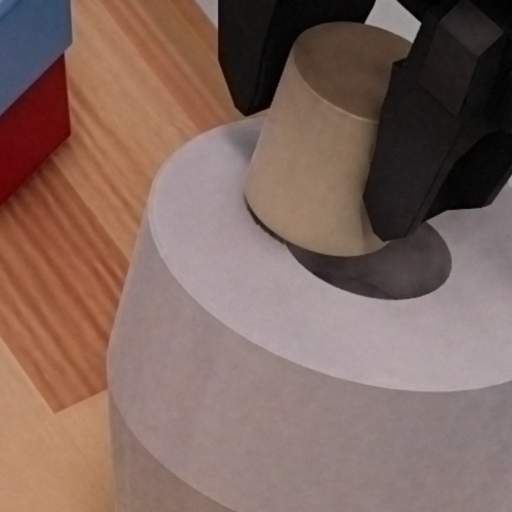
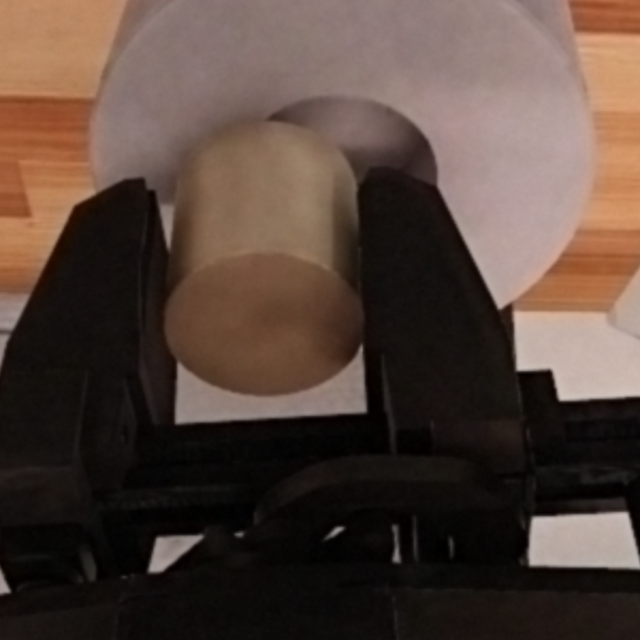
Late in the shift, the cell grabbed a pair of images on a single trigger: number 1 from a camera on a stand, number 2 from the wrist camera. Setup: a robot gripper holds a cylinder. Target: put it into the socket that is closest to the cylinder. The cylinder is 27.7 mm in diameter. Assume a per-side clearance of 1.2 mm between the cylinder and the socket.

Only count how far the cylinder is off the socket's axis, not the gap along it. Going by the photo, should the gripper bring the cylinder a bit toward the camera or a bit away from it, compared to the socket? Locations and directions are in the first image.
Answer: A bit toward the camera, 5.5 mm.

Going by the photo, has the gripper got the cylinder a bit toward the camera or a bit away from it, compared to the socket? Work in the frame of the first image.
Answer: A bit away from the camera, 5.5 mm.

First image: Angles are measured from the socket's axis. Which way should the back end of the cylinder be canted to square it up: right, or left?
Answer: It should be canted left.

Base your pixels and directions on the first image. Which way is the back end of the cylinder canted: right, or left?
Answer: It's canted right.

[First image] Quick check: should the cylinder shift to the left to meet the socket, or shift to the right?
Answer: It should shift to the right.

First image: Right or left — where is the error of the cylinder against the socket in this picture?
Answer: Left

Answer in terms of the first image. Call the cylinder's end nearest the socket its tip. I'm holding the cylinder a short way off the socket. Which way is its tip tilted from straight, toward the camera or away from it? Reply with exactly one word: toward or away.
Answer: away

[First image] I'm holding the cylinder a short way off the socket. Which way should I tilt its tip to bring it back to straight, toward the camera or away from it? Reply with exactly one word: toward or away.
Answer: toward

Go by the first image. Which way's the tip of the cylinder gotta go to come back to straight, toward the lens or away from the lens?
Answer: Toward
